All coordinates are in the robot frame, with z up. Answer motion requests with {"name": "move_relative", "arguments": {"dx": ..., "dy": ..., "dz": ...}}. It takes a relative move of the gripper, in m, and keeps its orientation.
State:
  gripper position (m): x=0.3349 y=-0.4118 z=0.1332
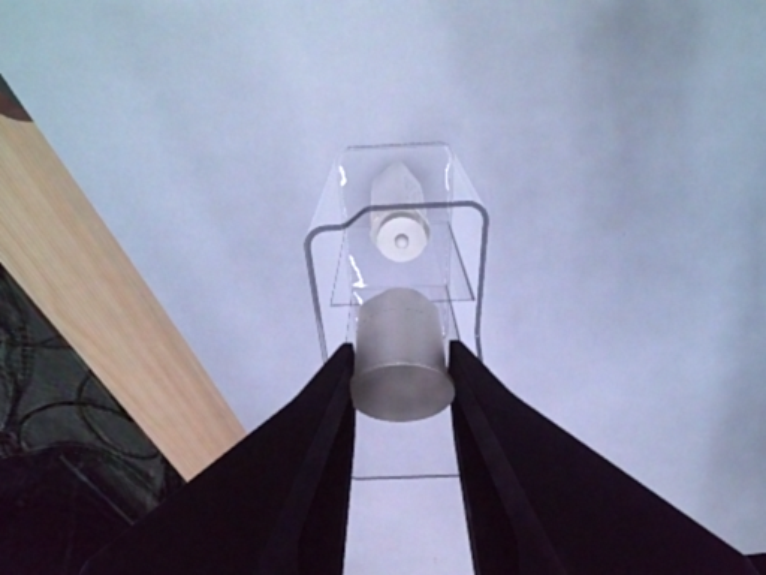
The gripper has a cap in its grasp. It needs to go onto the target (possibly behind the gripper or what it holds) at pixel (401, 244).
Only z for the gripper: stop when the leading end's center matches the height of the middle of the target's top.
{"name": "move_relative", "arguments": {"dx": 0.0000, "dy": 0.0000, "dz": -0.0469}}
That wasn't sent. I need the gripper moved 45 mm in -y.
{"name": "move_relative", "arguments": {"dx": 0.0000, "dy": -0.0450, "dz": 0.0000}}
